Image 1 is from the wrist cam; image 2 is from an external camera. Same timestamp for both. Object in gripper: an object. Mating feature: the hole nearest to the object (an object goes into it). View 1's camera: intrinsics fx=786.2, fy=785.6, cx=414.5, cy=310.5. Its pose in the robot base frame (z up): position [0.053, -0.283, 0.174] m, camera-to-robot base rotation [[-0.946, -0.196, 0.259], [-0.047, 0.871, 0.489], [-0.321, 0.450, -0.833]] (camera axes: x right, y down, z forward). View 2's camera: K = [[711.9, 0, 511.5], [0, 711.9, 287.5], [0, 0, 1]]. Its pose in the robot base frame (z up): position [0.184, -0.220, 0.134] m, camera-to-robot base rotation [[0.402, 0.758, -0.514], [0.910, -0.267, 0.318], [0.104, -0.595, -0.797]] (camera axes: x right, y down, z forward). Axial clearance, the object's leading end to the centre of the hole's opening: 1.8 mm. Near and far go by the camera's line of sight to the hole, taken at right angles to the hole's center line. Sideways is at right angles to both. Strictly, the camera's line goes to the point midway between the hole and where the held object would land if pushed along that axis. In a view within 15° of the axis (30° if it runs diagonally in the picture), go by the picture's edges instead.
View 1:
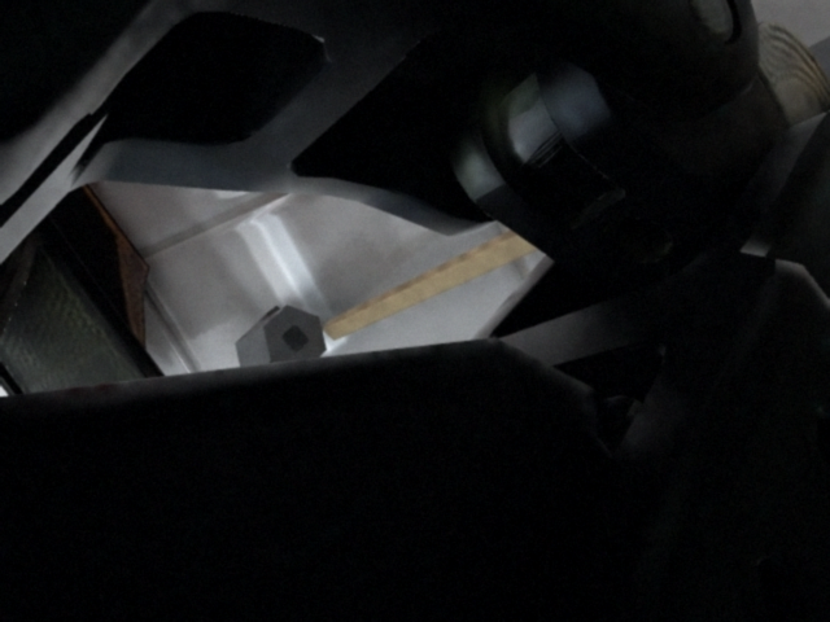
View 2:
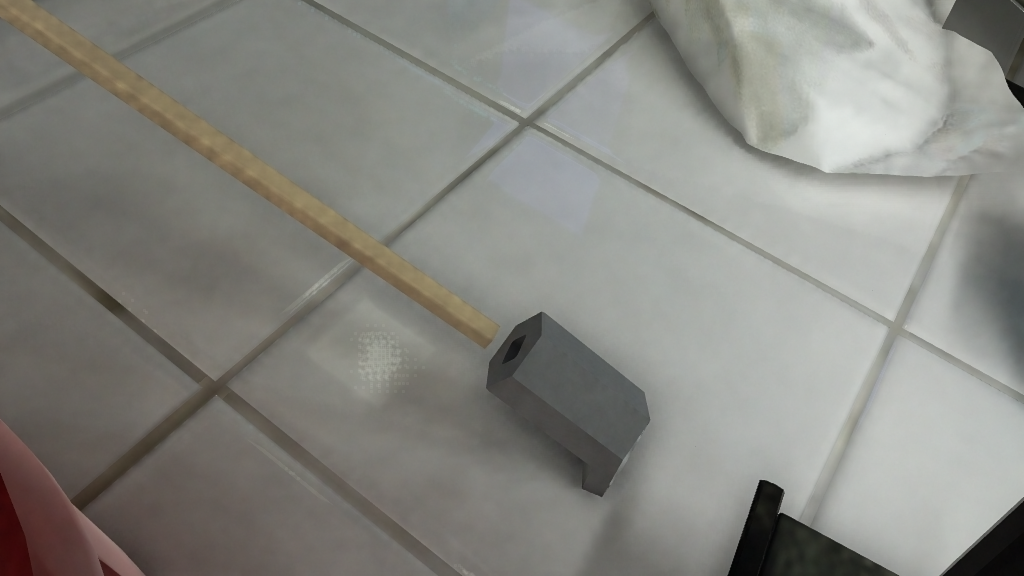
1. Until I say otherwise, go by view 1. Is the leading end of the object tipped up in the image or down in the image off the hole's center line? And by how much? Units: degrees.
0°
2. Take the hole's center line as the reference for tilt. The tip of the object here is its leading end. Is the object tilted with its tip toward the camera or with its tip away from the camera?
It's tilted 9° with its tip toward the camera.
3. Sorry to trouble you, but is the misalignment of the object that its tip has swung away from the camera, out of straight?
No
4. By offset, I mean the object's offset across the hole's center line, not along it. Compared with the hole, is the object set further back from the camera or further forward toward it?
Further back
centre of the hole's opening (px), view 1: [295, 338]
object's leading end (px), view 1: [332, 330]
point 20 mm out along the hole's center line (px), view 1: [324, 324]
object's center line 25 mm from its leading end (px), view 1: [387, 304]
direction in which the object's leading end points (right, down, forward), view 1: [-0.57, 0.25, 0.78]
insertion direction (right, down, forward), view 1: [-0.45, 0.19, 0.87]
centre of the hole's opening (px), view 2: [514, 349]
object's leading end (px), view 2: [492, 337]
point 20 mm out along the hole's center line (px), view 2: [425, 281]
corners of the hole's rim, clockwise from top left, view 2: [512, 341], [527, 333], [516, 357], [500, 365]
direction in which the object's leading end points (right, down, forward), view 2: [0.81, 0.57, 0.13]
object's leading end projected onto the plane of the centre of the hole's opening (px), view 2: [499, 342]
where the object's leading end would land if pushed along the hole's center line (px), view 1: [329, 331]
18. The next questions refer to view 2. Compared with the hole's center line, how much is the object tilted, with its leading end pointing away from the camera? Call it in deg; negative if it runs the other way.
-9
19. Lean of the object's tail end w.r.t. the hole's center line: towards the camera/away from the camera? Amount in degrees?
9° away
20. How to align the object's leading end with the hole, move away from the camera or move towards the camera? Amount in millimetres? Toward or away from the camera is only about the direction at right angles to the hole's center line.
9.1 mm towards
